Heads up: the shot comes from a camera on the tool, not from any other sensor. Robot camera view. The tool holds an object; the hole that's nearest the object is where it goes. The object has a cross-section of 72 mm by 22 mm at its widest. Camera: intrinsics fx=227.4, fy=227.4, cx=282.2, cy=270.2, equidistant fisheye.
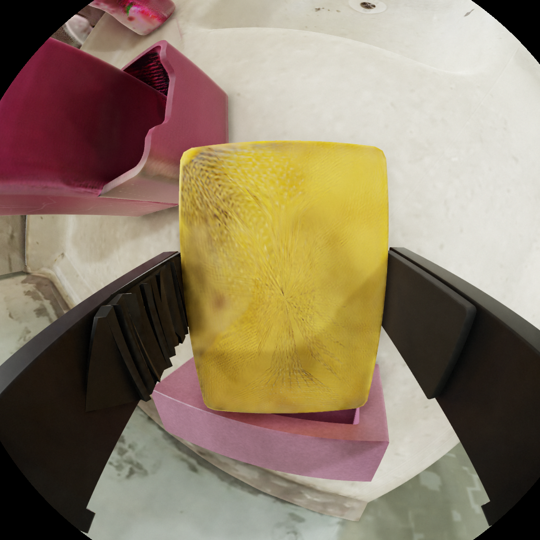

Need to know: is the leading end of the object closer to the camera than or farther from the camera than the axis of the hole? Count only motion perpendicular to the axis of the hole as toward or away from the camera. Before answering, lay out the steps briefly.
Leading end at (285, 398), hole at (285, 400)
Gap along the axis ≈ 5.4 mm
Pushed straight in, it lands at (285, 406)
Its miss has a component of 6.4 px closer to the camera
Scale that way ≈ 1.3 px/mm
Offset = 6.4 / 1.3 = 4.9 mm
Answer: closer

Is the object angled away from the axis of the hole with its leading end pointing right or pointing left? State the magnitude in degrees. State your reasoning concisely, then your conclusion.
Leading end at (285, 398)
50 mm back along its center line: (284, 298)
If it were straight, that would be at (284, 297)
The difference has a component of 0.7 px right
At about 2.62 px/mm, that's 0.7 / 2.62 = 0.3 mm
Its back end leans asin(0.3 / 50) = 0° that way
Answer: 0°

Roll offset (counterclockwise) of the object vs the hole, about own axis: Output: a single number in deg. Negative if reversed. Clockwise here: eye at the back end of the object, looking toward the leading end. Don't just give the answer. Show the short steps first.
Across its leading end, its midline runs from (212, 395) to (358, 393)
Matched to the hole, that would run from (220, 384) to (360, 407)
So it's rolled about 16° counterclockwise
Answer: 16

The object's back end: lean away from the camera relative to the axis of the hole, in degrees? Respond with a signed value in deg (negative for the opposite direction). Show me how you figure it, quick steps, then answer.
If it were straight, the object would be seen about 49° from end-on
It's seen about 48° from end-on
Its back end leans 49 - 48 = 1° closer to the camera, so its leading end points farther from the camera
Answer: -1
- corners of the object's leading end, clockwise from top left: (218, 382), (352, 380), (364, 408), (207, 410)
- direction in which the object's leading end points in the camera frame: [0.01, 0.98, 0.17]
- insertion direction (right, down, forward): [0.02, 0.99, 0.15]
